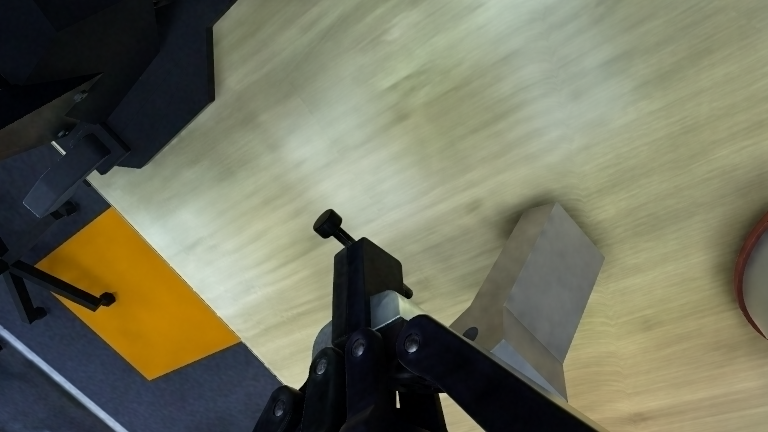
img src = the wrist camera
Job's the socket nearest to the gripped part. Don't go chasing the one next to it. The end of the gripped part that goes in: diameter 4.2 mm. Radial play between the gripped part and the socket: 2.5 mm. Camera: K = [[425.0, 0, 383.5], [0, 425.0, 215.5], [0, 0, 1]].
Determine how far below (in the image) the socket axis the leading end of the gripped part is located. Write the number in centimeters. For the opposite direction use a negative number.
0.5
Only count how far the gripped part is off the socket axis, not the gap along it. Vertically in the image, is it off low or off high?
Low
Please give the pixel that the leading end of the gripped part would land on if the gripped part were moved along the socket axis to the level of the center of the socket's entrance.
(462, 345)
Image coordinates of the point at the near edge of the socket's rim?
(474, 340)
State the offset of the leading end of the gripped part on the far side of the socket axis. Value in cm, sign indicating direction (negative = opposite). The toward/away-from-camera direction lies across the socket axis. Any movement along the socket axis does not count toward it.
-0.1
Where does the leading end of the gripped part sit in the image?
(410, 295)
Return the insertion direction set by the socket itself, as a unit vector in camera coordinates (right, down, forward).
[0.69, 0.68, 0.23]
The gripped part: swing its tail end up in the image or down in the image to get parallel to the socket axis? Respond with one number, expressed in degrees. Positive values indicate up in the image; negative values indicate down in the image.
1.8
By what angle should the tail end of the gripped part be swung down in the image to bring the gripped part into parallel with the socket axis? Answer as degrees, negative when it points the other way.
-1.8
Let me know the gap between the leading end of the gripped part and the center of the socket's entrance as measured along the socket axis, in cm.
3.1 cm
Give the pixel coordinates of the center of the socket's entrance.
(469, 336)
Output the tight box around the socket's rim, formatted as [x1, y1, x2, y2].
[460, 326, 478, 345]
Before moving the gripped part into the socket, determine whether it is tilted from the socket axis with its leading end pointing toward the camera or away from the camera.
Away
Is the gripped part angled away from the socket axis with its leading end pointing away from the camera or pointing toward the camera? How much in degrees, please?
Away, 9.4 degrees
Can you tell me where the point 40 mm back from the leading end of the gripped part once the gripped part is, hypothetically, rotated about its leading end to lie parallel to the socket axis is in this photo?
(335, 225)
